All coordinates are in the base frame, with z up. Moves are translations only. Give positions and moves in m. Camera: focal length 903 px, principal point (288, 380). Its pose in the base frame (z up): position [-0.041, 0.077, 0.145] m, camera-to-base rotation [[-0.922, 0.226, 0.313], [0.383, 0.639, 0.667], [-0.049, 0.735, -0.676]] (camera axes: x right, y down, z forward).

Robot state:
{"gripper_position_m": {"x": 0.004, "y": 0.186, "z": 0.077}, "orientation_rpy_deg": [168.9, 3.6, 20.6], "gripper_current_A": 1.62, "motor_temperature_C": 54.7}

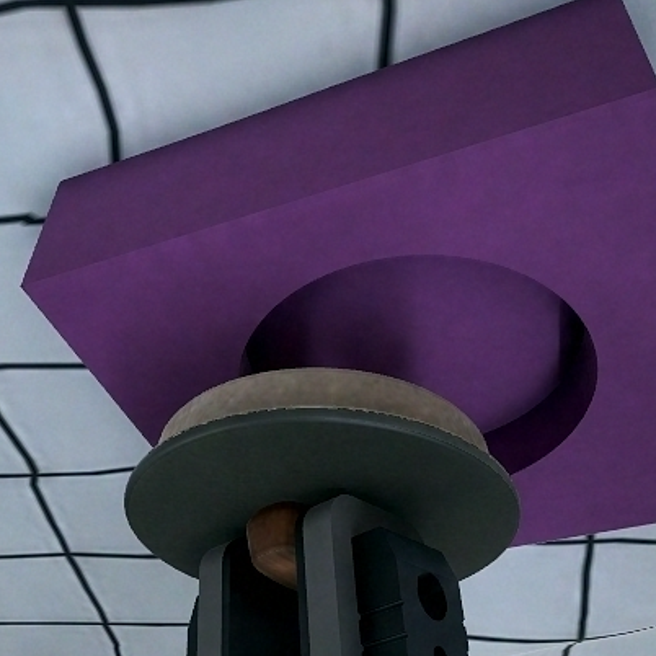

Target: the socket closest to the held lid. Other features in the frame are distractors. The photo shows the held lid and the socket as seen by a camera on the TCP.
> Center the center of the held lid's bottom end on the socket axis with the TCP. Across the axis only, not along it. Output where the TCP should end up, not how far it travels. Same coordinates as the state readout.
{"x": -0.010, "y": 0.192, "z": 0.077}

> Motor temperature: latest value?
54.7 C
